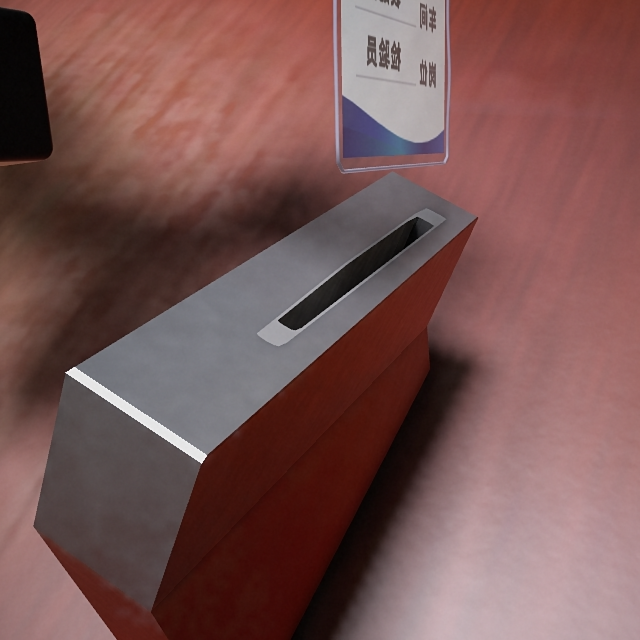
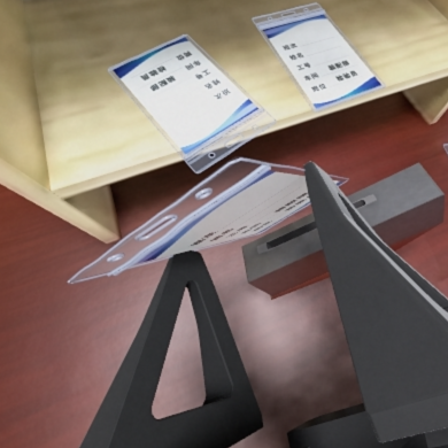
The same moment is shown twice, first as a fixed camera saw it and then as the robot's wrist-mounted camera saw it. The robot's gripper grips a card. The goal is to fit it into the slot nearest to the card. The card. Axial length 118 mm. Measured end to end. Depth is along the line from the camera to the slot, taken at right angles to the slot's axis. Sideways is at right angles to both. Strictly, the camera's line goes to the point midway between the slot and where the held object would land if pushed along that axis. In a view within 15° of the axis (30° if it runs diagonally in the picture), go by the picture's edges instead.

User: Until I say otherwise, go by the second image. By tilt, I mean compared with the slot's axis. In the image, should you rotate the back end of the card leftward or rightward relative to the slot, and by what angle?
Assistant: Rightward, 19°
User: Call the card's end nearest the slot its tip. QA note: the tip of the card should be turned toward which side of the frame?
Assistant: Left
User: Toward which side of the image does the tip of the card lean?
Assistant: Right
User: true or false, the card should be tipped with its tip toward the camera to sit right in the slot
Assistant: true
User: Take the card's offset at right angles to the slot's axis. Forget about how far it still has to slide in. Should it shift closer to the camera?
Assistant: No
